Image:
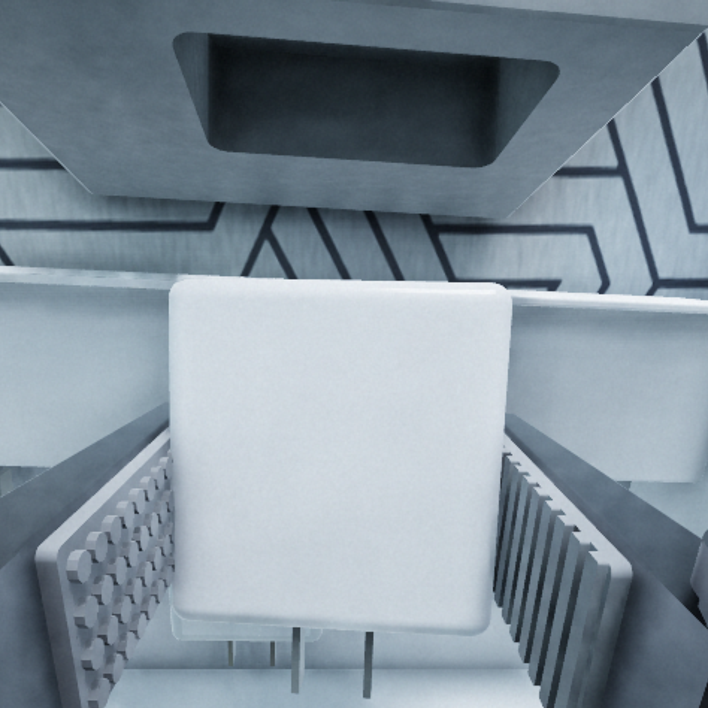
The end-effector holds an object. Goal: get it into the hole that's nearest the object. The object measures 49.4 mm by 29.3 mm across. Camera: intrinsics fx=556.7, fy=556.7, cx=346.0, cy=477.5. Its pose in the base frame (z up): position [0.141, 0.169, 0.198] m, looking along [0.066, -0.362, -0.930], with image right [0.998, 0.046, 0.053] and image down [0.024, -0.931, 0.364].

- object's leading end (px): (344, 295)
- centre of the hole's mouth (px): (360, 113)
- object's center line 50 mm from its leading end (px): (335, 590)
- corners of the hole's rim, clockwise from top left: (166, 29), (569, 62), (488, 169), (210, 150)
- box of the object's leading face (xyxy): [167, 272, 513, 313]
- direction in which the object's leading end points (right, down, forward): [0.03, -0.99, -0.13]
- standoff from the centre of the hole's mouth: 30.0 mm
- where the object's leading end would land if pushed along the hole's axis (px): (350, 98)

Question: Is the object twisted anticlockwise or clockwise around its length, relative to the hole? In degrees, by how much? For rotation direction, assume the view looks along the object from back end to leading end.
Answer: anticlockwise, 8°

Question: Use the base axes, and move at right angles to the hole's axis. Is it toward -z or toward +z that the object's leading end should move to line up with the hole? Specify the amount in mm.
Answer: -z, 4.2 mm

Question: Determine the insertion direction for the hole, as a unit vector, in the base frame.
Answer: [0.00, 0.97, -0.25]

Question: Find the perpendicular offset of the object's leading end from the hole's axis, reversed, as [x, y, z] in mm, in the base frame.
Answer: [2.1, -1.1, -4.2]

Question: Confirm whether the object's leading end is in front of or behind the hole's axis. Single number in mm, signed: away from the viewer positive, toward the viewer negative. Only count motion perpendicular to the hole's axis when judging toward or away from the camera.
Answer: -4.5

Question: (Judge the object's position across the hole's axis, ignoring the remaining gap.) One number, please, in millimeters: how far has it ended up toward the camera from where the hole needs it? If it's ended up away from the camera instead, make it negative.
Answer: +4.5 mm

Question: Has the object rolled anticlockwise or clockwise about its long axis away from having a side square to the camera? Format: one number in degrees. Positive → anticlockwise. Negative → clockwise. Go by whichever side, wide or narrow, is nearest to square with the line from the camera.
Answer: +5

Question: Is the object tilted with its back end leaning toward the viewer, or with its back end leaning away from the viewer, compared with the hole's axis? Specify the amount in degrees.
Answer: away, 1°

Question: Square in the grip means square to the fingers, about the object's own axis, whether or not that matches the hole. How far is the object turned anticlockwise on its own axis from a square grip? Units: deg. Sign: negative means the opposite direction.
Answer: +5
